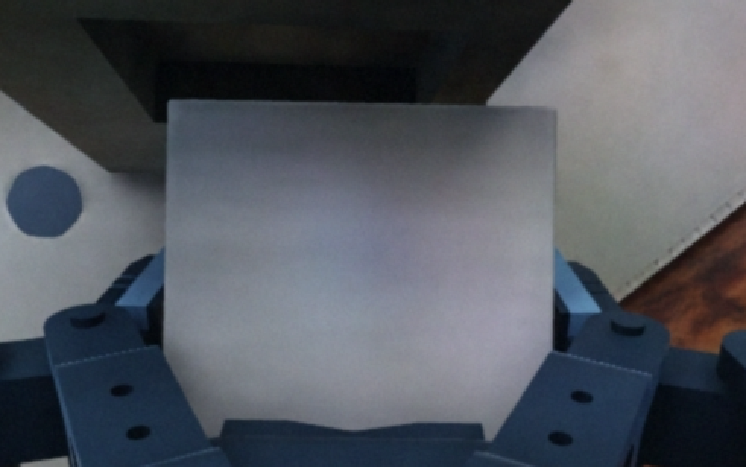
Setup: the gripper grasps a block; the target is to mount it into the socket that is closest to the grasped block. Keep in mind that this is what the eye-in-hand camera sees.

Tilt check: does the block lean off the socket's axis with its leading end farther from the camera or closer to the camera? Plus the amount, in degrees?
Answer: 1° closer
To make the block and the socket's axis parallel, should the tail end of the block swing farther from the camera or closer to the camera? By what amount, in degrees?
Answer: 1° closer
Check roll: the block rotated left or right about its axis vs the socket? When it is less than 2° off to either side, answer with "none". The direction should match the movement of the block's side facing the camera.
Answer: left
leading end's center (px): x=364, y=144
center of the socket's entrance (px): x=284, y=86
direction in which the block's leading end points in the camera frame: [0.02, -1.00, 0.00]
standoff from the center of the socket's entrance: 11.1 mm
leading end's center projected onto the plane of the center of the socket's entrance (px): x=364, y=86
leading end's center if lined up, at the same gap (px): x=283, y=144
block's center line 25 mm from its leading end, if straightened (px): x=364, y=276
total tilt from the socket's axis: 1°
